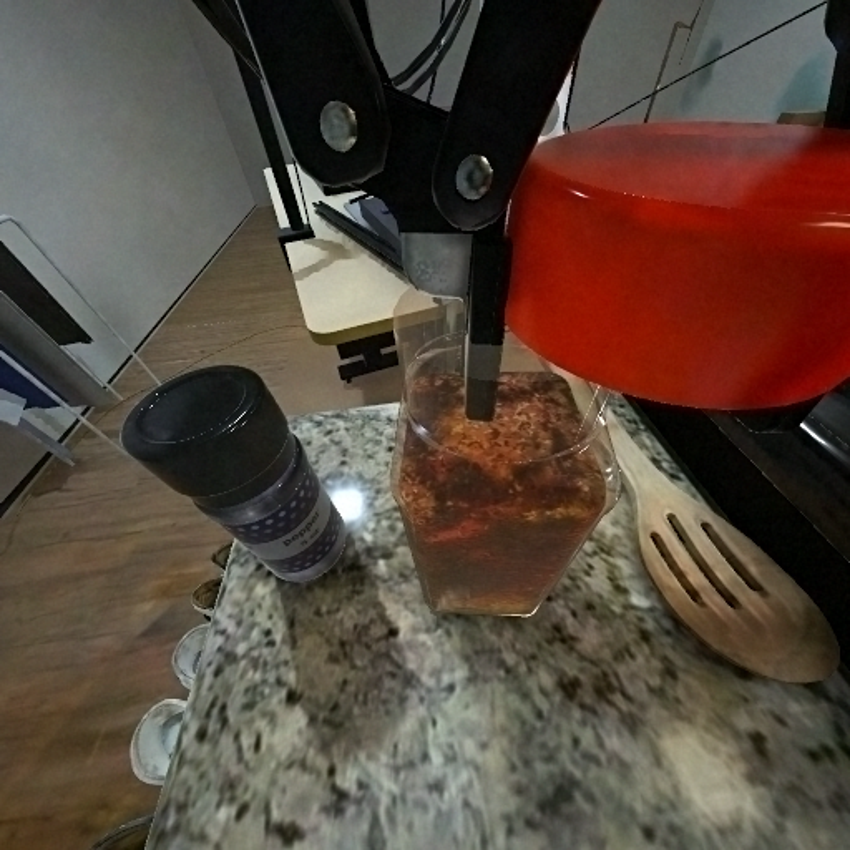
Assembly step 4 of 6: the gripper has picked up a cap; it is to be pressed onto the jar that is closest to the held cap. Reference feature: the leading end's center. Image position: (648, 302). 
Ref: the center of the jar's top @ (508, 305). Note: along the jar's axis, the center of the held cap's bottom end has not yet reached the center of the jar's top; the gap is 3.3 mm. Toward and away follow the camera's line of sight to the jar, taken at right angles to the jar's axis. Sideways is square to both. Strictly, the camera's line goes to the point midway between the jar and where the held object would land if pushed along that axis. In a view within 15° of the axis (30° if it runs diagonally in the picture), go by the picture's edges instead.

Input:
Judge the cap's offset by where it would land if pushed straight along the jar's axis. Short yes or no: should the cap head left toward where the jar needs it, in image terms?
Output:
Yes
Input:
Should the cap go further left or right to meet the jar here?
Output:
left
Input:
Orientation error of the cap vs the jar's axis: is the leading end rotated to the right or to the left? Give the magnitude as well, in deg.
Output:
Left, 1 degree
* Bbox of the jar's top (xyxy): [392, 257, 639, 382]
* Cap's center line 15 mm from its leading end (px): (694, 210)
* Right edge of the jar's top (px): (641, 324)
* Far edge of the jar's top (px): (533, 258)
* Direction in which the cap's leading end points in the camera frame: [0.05, 0.66, 0.75]
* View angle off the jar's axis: 62 degrees
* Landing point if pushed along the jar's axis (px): (641, 318)
